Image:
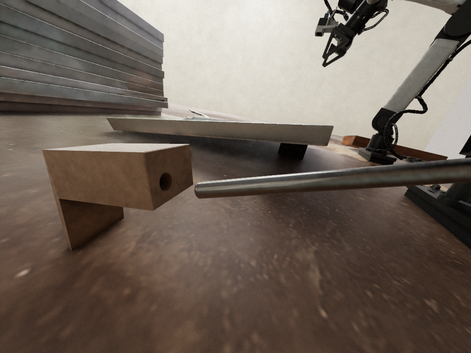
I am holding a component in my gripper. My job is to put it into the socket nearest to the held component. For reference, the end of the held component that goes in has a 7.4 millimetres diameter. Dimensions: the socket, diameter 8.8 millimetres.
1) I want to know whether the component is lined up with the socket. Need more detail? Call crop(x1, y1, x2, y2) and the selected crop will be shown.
crop(120, 120, 260, 260)
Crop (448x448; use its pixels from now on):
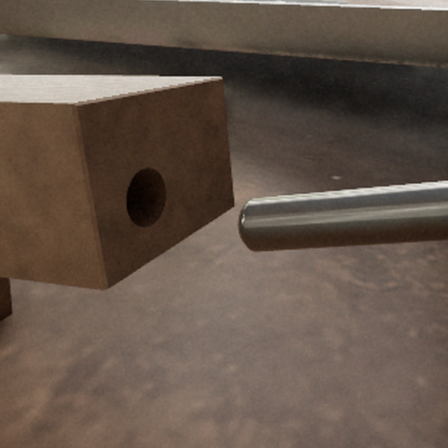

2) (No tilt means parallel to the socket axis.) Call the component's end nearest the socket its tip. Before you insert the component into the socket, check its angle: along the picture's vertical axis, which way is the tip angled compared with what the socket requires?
Down

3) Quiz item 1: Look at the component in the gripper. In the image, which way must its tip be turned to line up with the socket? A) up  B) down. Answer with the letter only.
A

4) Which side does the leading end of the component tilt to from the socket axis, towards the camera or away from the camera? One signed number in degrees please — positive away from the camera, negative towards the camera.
1
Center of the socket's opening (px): [147, 197]
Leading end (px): [247, 225]
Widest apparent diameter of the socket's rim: 60 px
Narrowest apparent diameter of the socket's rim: 40 px
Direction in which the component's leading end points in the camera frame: [-0.96, 0.09, 0.25]
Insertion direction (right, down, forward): [-0.97, -0.06, 0.25]
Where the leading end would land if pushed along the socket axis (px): [145, 216]
